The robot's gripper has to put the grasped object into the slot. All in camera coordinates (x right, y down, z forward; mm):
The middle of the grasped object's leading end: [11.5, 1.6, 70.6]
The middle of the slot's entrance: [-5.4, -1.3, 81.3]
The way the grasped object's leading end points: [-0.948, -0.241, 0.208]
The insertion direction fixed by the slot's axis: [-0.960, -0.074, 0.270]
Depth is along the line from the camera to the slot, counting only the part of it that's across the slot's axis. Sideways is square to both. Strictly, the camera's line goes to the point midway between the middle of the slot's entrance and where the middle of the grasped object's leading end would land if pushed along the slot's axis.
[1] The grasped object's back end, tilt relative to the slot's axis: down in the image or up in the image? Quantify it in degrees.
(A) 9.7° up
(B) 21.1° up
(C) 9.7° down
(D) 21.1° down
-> C
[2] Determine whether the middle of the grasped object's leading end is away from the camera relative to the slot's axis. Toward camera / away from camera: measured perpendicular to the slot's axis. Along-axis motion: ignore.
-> No
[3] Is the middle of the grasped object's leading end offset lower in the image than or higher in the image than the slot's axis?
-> Lower
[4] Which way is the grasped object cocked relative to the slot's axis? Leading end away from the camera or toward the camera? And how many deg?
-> 3.4° toward
